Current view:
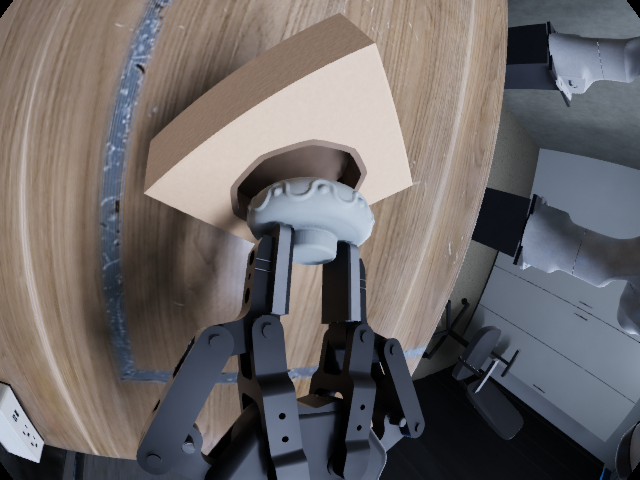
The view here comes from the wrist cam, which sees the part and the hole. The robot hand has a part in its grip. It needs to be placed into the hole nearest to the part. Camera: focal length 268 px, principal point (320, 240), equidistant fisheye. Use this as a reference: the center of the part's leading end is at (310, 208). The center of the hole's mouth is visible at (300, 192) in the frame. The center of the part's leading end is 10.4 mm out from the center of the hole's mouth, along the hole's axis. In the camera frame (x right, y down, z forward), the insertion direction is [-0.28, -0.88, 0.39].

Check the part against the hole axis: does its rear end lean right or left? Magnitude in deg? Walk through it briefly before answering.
Leading end at (310, 208)
20 mm back along its center line: (309, 244)
If it were straight, that would be at (322, 243)
The difference has a component of 12.8 px left
At about 2.11 px/mm, that's 12.8 / 2.11 = 6.1 mm
Its rear end leans asin(6.1 / 20) = 18° that way, so its leading end points right
So: 18° left
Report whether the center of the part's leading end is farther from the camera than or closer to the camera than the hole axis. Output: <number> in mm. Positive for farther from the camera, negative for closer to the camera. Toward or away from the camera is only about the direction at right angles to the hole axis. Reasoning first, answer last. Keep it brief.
Leading end at (310, 208), hole at (300, 192)
Gap along the axis ≈ 10.4 mm
Pushed straight in, it lands at (305, 192)
Its miss has a component of 1.4 px farther from the camera
Scale that way ≈ 1.06 px/mm
Offset = 1.4 / 1.06 = 1.3 mm
So: 1.3
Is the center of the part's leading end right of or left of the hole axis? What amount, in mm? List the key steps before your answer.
Leading end at (310, 208), hole at (300, 192)
Gap along the axis ≈ 10.4 mm
Pushed straight in, it lands at (305, 192)
Its miss has a component of 4.9 px right
Scale that way ≈ 1.91 px/mm
Offset = 4.9 / 1.91 = 2.6 mm
So: 2.6 mm right
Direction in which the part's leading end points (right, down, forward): [0.02, -0.91, 0.40]
